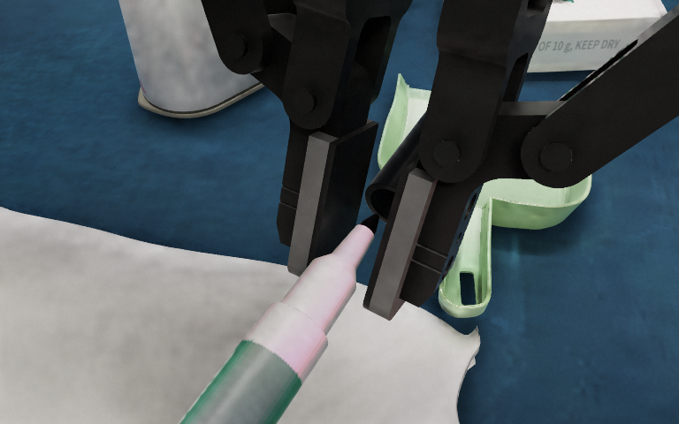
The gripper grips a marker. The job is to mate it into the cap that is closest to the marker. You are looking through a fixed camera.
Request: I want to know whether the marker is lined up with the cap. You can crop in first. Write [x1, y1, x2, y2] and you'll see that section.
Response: [320, 120, 510, 310]
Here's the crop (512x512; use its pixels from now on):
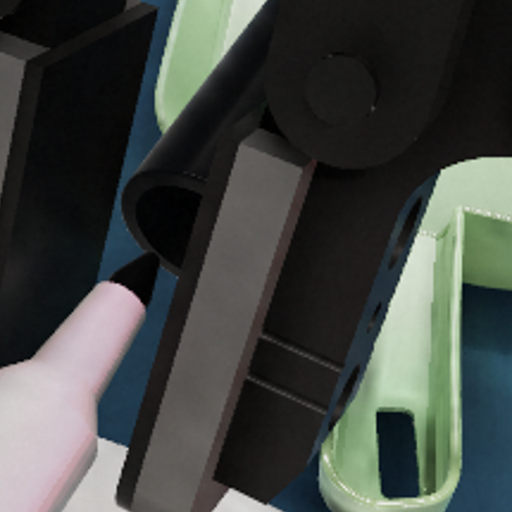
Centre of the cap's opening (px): (192, 234)
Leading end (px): (152, 257)
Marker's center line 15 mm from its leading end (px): (67, 377)
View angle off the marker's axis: 55°
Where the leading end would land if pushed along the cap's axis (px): (197, 192)

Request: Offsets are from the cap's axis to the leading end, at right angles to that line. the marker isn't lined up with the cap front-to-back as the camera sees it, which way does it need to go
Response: back, away from the camera

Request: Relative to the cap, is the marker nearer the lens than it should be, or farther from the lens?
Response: Nearer

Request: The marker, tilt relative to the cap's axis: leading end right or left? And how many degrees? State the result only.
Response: Right, 1°
